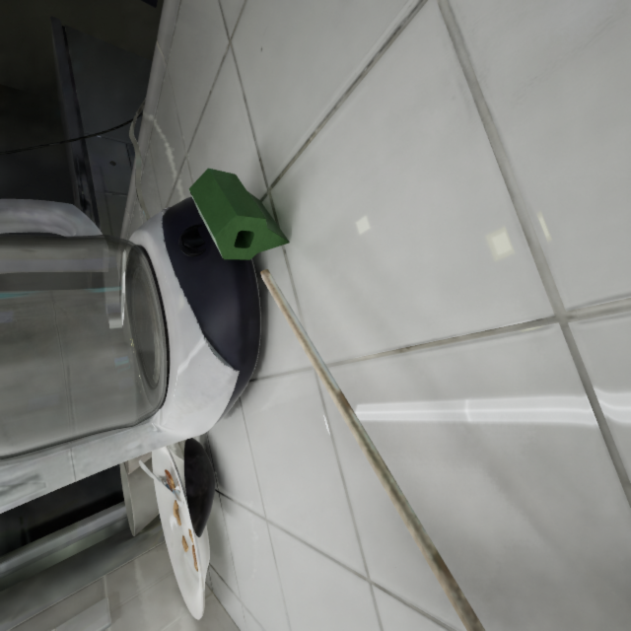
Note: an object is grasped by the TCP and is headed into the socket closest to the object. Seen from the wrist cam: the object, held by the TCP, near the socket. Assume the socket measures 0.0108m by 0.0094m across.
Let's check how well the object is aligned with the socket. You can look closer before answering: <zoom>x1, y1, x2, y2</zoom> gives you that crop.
<zoom>170, 190, 310, 330</zoom>
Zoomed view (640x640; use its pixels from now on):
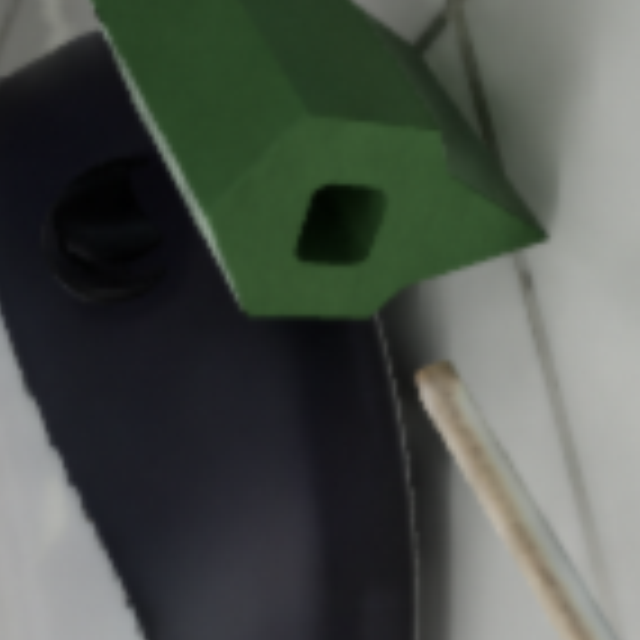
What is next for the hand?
Twist the object 27° clockwise, as seen from its back end. Then guide it straight in.
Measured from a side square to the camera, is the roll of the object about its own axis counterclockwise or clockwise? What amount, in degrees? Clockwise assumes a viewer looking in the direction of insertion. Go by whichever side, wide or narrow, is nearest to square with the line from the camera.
Can't tell exactly from this view: somewhere between 21° clockwise and 8° counterclockwise. I'd look again from closer, or from another side.
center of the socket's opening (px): [341, 225]
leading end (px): [436, 381]
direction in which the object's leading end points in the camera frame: [-0.48, -0.75, 0.46]
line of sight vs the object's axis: 51°
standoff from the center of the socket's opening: 25.5 mm
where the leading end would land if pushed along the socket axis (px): [343, 227]
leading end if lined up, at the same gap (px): [434, 380]
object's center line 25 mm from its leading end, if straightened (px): [544, 561]
